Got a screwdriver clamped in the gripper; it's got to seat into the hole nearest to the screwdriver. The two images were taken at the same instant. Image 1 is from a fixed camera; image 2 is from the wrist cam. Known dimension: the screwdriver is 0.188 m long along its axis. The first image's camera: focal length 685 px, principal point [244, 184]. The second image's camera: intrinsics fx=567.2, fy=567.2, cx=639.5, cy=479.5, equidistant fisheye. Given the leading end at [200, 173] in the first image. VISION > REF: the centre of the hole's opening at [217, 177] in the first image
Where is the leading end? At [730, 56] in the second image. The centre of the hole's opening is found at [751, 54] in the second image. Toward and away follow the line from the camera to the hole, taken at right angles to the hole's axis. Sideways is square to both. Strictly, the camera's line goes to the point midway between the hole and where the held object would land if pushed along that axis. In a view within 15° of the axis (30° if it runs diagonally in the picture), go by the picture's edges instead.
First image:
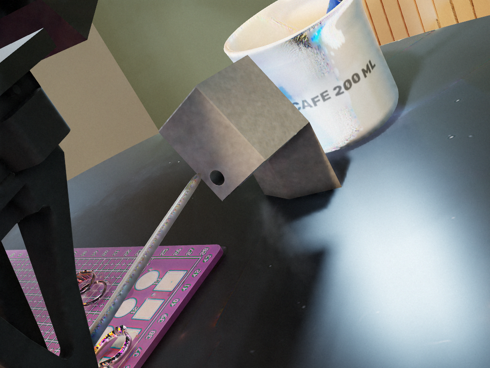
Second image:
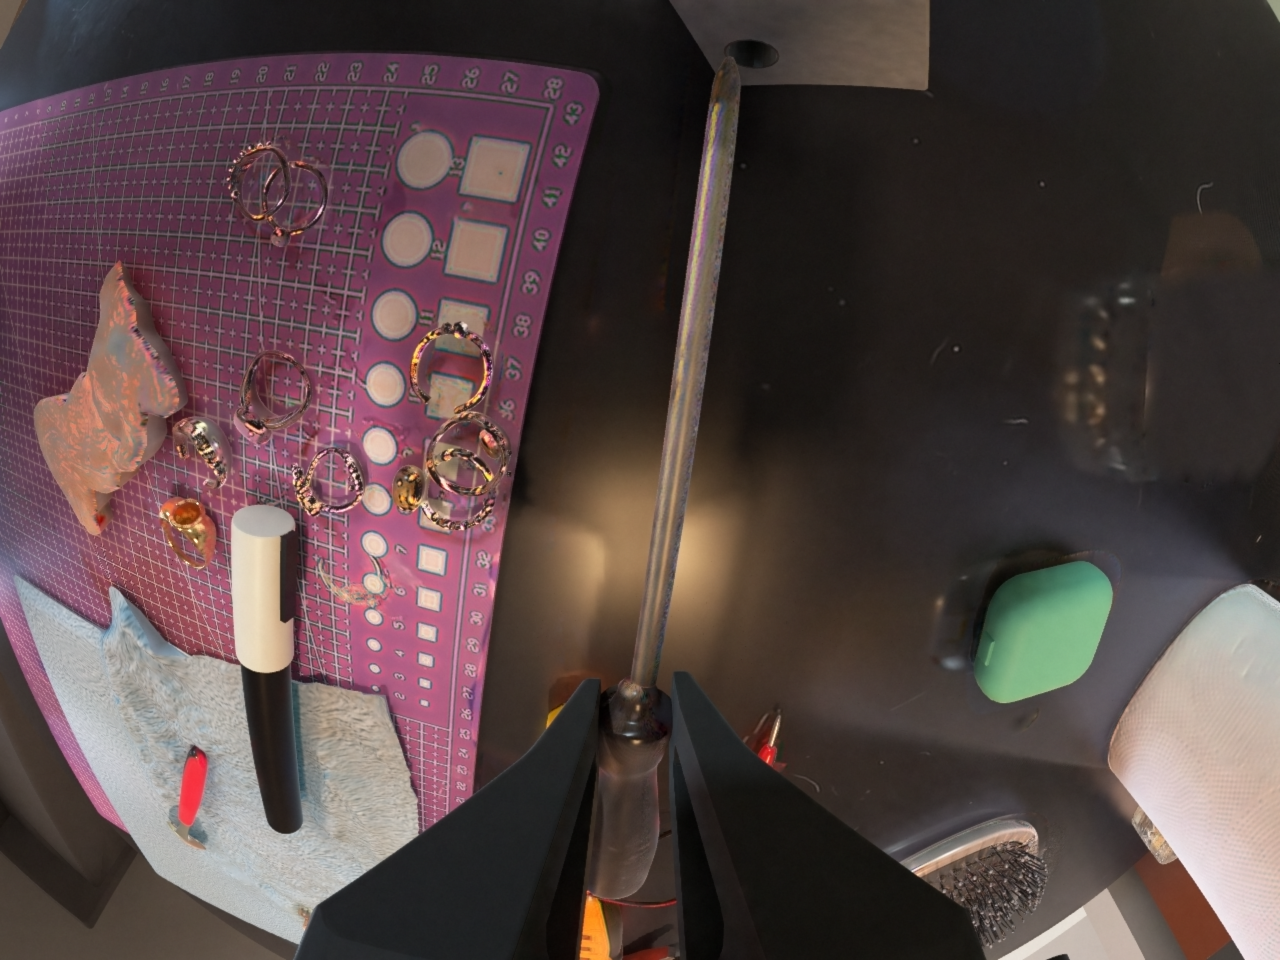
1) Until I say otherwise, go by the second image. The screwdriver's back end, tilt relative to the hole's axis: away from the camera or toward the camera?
Away

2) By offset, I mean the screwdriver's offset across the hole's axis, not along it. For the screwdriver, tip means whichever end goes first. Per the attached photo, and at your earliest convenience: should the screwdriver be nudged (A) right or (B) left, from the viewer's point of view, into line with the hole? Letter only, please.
A

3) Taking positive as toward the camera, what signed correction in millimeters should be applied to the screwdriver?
-5.5 mm

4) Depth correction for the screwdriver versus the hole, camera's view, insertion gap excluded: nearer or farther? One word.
farther

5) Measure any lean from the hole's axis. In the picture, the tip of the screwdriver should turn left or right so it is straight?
left

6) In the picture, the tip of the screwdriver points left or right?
right

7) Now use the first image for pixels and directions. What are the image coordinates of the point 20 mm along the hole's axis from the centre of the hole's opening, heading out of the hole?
[192, 197]

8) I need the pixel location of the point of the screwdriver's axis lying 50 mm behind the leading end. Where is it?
[145, 252]

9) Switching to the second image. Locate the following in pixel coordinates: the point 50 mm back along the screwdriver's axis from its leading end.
[679, 400]

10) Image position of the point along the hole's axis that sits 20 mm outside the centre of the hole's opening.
[741, 167]

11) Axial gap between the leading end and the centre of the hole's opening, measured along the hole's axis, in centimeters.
0.48 cm

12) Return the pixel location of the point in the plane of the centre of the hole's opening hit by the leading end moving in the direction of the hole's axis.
[732, 31]

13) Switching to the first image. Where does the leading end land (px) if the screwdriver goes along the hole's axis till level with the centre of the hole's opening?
[206, 168]
